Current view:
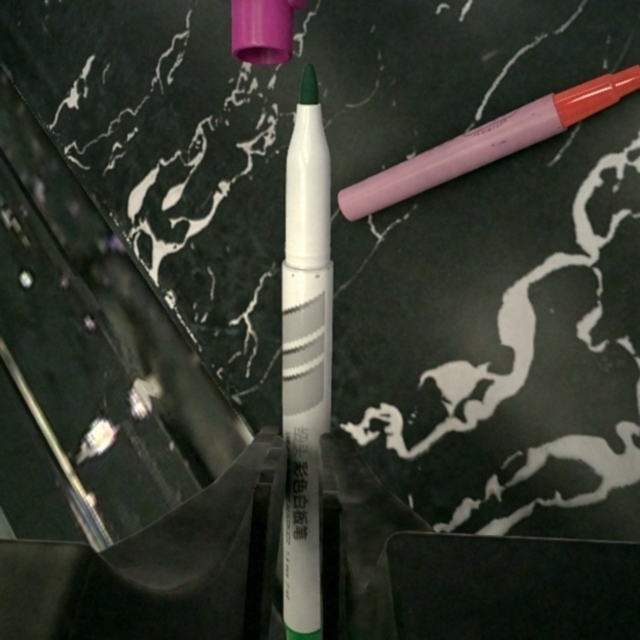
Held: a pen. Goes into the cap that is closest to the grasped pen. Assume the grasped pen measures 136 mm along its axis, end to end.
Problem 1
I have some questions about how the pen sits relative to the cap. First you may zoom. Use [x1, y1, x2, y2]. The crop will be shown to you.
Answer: [190, 0, 440, 250]
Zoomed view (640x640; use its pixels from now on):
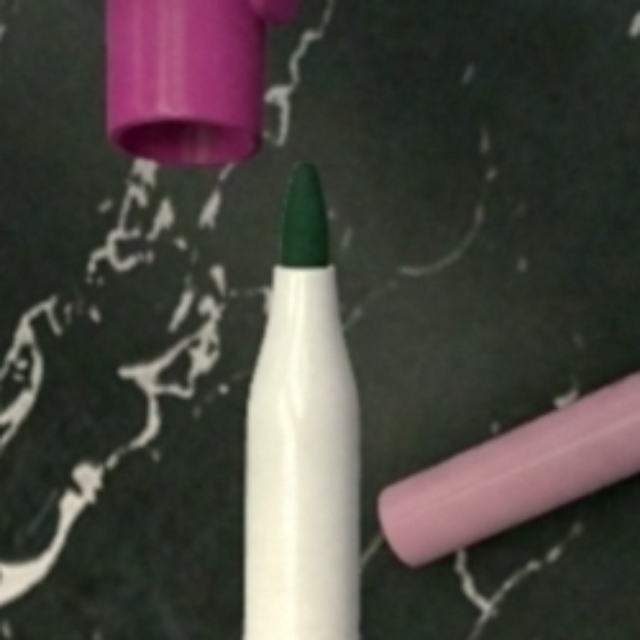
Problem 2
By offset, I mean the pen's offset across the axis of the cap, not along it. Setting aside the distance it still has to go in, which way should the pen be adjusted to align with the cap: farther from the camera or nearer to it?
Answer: Farther
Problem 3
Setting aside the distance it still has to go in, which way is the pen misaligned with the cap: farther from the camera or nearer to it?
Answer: Nearer
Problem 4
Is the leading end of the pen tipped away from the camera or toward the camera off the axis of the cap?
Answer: Toward
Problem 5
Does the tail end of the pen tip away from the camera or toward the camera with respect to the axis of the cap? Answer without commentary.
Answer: Away
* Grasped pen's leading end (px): x=305, y=161
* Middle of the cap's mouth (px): x=185, y=143
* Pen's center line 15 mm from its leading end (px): x=303, y=387
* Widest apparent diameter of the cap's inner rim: 134 px
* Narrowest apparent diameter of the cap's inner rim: 43 px
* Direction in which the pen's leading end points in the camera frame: [0.01, -0.92, -0.39]
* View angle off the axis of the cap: 73°
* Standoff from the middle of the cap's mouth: 2 mm
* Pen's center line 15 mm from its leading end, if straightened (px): x=301, y=387
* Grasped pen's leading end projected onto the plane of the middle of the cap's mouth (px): x=306, y=128
